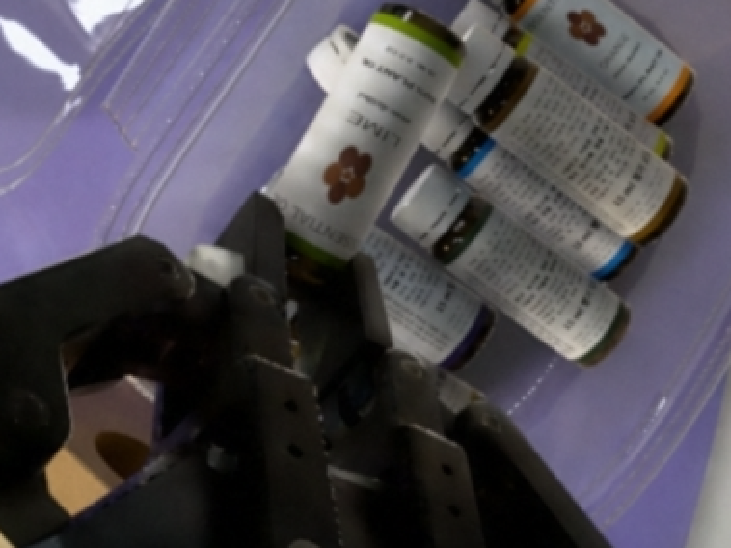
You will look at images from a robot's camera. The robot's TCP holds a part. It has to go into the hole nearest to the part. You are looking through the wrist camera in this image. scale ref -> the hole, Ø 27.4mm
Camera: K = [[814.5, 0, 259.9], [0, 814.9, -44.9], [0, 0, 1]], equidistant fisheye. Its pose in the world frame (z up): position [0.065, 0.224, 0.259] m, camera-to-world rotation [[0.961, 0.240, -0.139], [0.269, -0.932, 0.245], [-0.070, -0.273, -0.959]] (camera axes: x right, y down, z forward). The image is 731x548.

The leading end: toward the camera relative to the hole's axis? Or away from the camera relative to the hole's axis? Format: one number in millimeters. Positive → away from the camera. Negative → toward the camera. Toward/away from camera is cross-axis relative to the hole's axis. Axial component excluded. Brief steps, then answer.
Leading end at (275, 286), hole at (143, 466)
Gap along the axis ≈ 56.5 mm
Pushed straight in, it lands at (146, 473)
Its miss has a component of 4.1 px toward the camera
Scale that way ≈ 1.58 px/mm
Offset = 4.1 / 1.58 = 2.6 mm
Final answer: -2.6

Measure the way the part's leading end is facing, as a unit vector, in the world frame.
[-0.26, -0.97, -0.02]

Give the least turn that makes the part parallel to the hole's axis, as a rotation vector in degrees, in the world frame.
[-1, 0, -2]

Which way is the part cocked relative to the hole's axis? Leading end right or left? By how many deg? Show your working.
Leading end at (275, 286)
50 mm back along its center line: (385, 98)
If it were straight, that would be at (390, 102)
The difference has a component of 5.8 px left
At about 4.3 px/mm, that's 5.8 / 4.3 = 1.3 mm
Its back end leans asin(1.3 / 50) = 1° that way, so its leading end points right
Final answer: right, 1 degree
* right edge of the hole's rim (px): (192, 496)
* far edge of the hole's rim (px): (155, 449)
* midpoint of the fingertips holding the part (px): (289, 255)
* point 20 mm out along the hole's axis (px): (187, 404)
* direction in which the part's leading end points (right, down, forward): [-0.51, 0.84, -0.18]
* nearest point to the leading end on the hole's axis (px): (270, 281)
